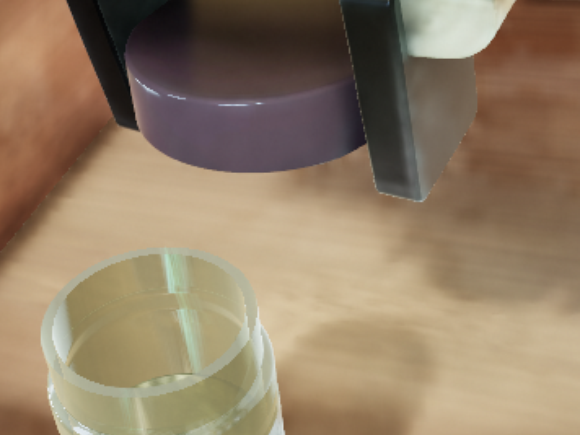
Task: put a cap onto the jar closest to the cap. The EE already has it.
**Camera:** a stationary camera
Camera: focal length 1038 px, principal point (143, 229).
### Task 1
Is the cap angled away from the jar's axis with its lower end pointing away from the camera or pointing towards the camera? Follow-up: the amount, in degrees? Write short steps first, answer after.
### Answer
If it were straight, the cap would be seen about 59° from end-on
It's seen about 60° from end-on
Its upper end leans 60 - 59 = 1° away from the camera, so its lower end points towards the camera
Final answer: 1° towards
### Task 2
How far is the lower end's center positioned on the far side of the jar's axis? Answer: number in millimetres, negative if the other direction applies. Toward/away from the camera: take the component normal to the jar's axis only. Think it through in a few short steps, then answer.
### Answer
Lower end at (272, 95), jar at (147, 315)
Gap along the axis ≈ 35.2 mm
Pushed straight on, it lands at (290, 263)
Its miss has a component of 29.7 px away from the camera
Scale that way ≈ 3.74 px/mm
Offset = 29.7 / 3.74 = 7.9 mm
Final answer: 7.9
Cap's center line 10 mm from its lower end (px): (266, 39)
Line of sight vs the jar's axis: 48°
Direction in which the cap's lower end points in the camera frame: [0.17, 0.79, 0.58]
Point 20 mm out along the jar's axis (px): (127, 226)
